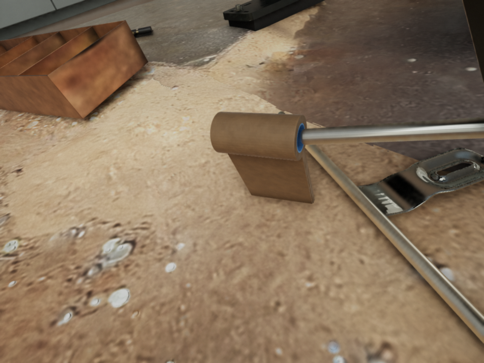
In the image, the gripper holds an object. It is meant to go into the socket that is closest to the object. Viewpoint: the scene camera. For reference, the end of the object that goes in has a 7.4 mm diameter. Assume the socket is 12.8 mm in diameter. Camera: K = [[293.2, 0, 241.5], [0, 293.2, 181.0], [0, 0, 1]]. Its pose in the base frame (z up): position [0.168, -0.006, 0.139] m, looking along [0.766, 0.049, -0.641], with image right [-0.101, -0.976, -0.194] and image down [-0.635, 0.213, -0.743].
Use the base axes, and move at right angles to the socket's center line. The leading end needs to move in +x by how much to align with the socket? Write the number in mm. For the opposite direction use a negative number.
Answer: 3

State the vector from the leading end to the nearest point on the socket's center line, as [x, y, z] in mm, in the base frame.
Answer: [2.8, -1.6, -2.9]

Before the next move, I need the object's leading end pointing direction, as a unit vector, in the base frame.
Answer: [0.49, 0.86, -0.14]

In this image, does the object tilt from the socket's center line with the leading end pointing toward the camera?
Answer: No

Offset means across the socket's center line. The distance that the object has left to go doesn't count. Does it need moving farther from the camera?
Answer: Yes.

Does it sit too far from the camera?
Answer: No.
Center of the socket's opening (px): (300, 138)
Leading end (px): (302, 137)
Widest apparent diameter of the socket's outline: 27 px
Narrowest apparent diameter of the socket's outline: 7 px
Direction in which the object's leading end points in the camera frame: [-0.86, -0.03, 0.51]
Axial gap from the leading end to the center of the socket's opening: 2 mm
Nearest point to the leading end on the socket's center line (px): (304, 138)
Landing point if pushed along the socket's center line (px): (298, 136)
